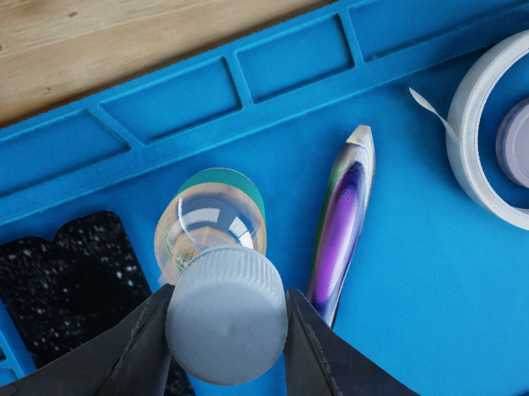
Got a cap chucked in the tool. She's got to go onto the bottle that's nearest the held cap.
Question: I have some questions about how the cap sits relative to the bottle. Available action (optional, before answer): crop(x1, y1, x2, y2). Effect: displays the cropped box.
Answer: crop(100, 120, 360, 380)
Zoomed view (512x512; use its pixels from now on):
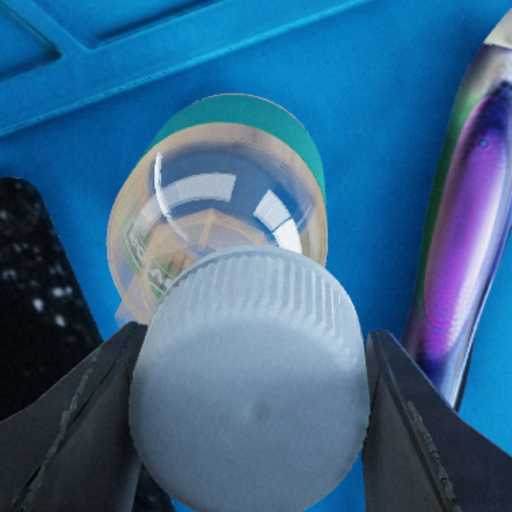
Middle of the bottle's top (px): (196, 321)
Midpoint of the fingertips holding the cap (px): (256, 317)
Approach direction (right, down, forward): [-0.02, -0.22, 0.98]
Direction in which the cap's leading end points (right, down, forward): [-0.02, -0.22, 0.98]
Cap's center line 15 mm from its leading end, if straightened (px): (251, 390)
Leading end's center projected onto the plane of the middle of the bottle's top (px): (259, 312)

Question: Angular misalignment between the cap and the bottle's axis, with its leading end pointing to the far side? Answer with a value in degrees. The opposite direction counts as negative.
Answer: 0.1

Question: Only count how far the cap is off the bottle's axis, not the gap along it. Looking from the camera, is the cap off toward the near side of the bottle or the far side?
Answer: Near side

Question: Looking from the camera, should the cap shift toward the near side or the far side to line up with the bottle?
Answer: Far side
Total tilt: 0.1°
